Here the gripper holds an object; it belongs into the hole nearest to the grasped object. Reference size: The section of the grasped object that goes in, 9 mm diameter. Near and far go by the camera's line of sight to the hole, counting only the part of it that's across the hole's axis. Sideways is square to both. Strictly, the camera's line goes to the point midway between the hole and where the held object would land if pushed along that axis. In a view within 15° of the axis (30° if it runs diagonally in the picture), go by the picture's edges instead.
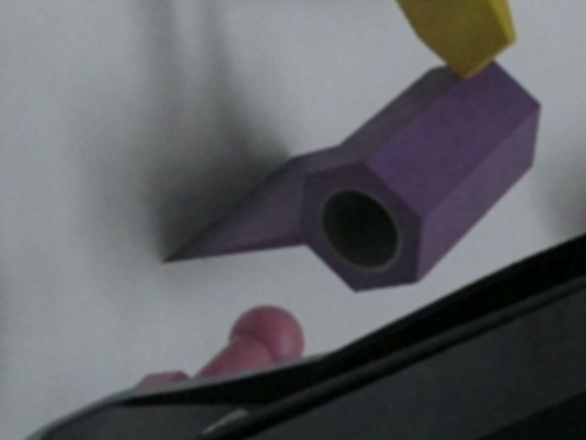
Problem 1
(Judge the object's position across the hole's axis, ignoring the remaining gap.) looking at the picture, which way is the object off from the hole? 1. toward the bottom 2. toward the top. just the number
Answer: 1
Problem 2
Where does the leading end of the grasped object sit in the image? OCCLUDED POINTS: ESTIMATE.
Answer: [286, 323]
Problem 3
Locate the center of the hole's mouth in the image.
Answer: [359, 229]
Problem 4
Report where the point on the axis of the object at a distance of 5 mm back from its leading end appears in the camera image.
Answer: [264, 345]
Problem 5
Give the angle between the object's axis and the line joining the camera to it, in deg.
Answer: 46
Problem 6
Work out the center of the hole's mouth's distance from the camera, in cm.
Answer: 22.0 cm
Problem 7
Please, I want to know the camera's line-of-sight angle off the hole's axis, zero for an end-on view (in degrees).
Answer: 42
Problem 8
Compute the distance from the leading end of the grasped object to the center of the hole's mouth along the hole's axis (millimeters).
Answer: 21
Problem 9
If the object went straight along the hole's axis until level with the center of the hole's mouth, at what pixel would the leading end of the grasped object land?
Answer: [371, 243]
